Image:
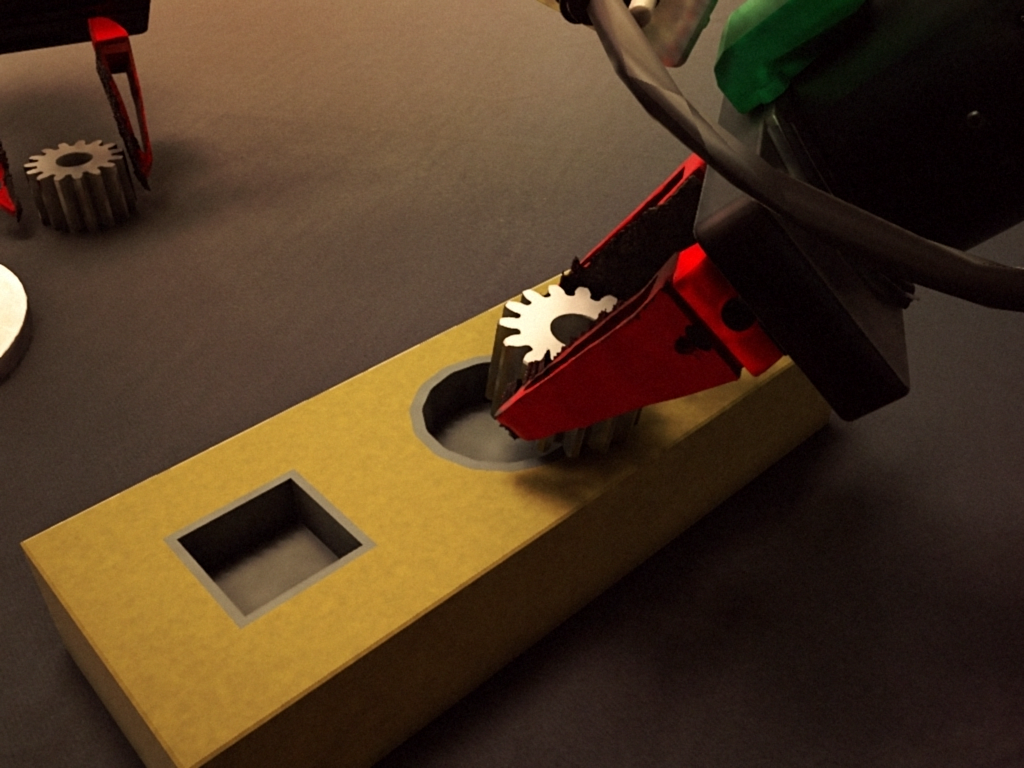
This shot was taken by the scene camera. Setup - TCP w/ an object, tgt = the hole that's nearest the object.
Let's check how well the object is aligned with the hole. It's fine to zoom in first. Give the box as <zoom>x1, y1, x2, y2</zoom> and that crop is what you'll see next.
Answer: <zoom>300, 170, 810, 680</zoom>
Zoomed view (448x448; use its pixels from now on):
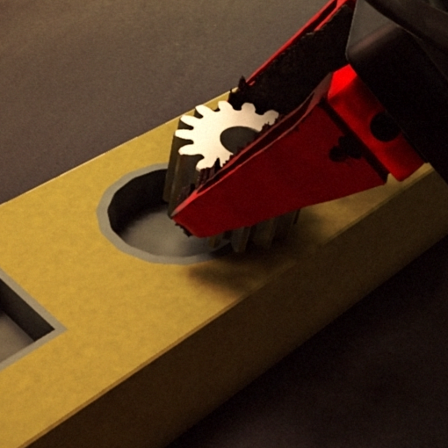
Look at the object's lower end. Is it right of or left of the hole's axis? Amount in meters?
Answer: 0.0161 m right
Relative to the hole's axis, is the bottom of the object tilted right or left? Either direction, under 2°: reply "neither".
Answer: left
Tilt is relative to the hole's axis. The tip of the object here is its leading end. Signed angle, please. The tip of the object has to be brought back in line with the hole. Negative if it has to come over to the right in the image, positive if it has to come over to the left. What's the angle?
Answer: -9°
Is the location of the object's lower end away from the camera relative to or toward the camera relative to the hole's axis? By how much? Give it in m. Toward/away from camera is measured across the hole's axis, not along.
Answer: 0.0025 m toward
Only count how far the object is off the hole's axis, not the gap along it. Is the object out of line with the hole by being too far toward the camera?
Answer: Yes
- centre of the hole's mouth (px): (178, 209)
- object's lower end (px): (229, 206)
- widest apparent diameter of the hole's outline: 141 px
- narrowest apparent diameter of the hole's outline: 89 px
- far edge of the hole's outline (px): (180, 167)
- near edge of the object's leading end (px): (231, 253)
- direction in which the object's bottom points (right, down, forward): [-0.15, 0.76, 0.63]
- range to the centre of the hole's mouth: 28.0 cm
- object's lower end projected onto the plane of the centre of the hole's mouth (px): (229, 214)
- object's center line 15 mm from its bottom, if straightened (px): (230, 167)
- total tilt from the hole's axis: 9°
